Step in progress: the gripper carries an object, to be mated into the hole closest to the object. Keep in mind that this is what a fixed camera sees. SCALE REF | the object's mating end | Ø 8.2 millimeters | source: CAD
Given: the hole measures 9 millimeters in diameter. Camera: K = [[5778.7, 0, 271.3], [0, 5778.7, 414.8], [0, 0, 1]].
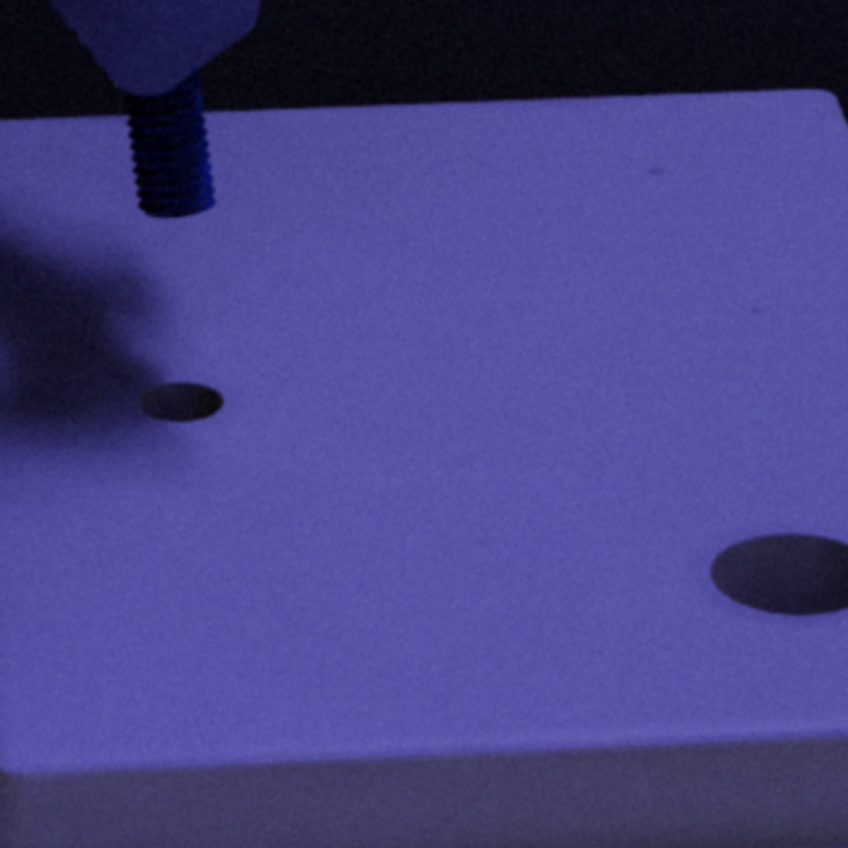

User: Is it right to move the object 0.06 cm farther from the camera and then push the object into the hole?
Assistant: No. That move goes the wrong way. Swing the object's back end 6 degrees right and 7 degrees closer to the camera, pivoting on its bottom. Move the object 0.06 cm closer to the camera. Then push it straight in.
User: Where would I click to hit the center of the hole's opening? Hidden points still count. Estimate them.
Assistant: (180, 401)
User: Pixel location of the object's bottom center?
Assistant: (177, 206)
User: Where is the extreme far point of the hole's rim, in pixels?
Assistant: (179, 381)
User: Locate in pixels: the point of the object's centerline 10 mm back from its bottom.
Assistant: (166, 115)
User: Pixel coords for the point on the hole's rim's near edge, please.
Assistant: (180, 420)
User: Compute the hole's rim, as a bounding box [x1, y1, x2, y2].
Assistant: [137, 382, 222, 420]
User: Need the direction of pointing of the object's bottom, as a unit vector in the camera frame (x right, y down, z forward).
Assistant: [0.11, 0.93, 0.34]
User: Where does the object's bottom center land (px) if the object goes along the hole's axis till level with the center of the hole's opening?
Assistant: (180, 398)
